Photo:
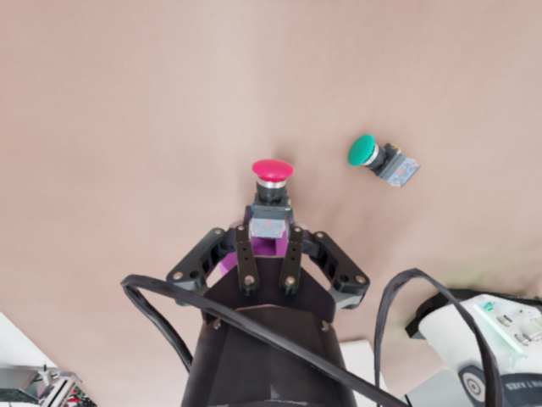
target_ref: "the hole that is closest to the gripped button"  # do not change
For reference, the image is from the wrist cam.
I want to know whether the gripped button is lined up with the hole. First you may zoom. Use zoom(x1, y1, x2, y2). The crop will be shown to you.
zoom(160, 130, 350, 320)
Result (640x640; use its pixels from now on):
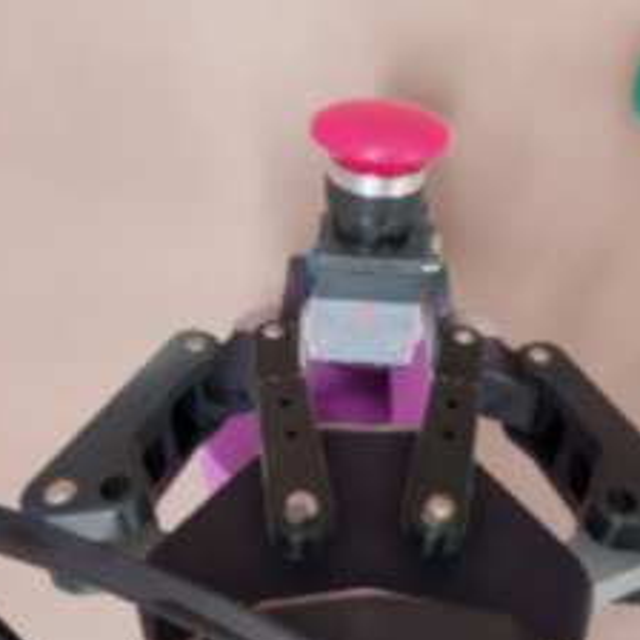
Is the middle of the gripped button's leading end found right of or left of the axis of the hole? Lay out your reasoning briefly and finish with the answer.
Leading end at (358, 340), hole at (339, 393)
Gap along the axis ≈ 33.9 mm
Pushed straight in, it lands at (350, 413)
Its miss has a component of 12.7 px right
Scale that way ≈ 2.7 px/mm
Offset = 12.7 / 2.7 = 4.7 mm
Answer: right
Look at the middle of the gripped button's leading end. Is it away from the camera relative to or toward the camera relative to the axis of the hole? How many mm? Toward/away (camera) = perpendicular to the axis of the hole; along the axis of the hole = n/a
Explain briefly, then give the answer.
Leading end at (358, 340), hole at (339, 393)
Gap along the axis ≈ 33.9 mm
Pushed straight in, it lands at (350, 413)
Its miss has a component of 18.6 px toward the camera
Scale that way ≈ 1.95 px/mm
Offset = 18.6 / 1.95 = 9.5 mm
Answer: toward, 9.5 mm
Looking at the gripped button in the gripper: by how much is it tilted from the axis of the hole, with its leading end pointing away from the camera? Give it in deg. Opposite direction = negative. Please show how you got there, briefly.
If it were straight, the gripped button would be seen about 51° from end-on
It's seen about 51° from end-on
Its tail end leans 51 - 51 = 0°
Answer: 0
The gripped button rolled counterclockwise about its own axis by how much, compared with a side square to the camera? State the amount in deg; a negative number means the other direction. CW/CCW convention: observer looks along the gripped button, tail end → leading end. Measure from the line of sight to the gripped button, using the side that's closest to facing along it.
4
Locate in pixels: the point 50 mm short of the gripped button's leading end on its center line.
(372, 209)
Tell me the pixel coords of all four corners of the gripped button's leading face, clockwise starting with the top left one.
(313, 312), (403, 318), (408, 371), (308, 366)
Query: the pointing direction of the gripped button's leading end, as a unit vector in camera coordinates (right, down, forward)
[-0.09, 0.86, 0.51]
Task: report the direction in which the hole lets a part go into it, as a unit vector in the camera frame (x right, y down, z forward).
[-0.10, 0.85, 0.51]
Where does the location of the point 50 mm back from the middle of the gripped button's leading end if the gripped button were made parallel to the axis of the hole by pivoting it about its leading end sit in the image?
(373, 209)
